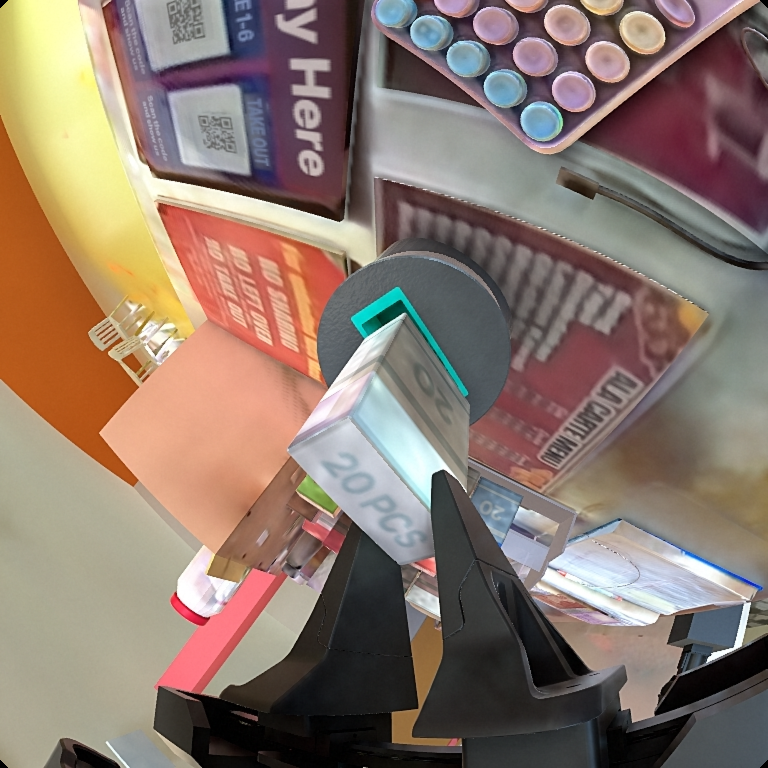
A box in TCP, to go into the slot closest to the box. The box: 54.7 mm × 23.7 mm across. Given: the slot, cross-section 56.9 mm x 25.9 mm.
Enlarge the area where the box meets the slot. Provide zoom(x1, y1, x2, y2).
zoom(270, 210, 590, 530)
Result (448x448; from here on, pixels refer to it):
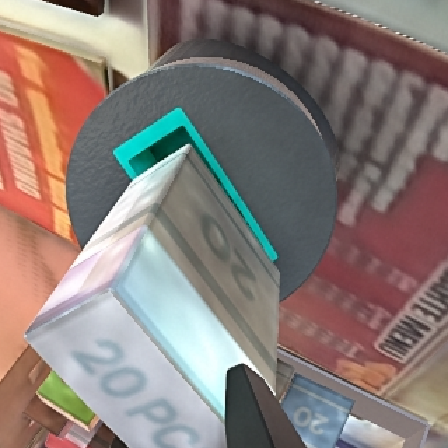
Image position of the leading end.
[208, 227]
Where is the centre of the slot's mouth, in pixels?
[196, 204]
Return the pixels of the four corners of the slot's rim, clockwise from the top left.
[127, 161], [182, 124], [264, 248], [208, 277]
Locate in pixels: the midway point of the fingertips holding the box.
[193, 395]
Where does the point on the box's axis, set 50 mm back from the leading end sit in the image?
[182, 313]
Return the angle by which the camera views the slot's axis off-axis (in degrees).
21°
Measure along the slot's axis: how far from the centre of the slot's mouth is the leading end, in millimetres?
24.4 mm
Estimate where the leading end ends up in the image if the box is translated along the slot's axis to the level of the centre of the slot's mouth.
[215, 202]
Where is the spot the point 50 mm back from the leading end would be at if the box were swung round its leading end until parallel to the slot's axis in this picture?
[184, 303]
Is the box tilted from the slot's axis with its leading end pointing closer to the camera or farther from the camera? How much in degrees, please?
closer, 3°
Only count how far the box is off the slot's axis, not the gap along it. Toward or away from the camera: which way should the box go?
Away from the camera
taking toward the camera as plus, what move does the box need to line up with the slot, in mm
-3.3 mm
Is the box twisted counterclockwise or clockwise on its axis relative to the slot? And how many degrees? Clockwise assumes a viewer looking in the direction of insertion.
counterclockwise, 1°
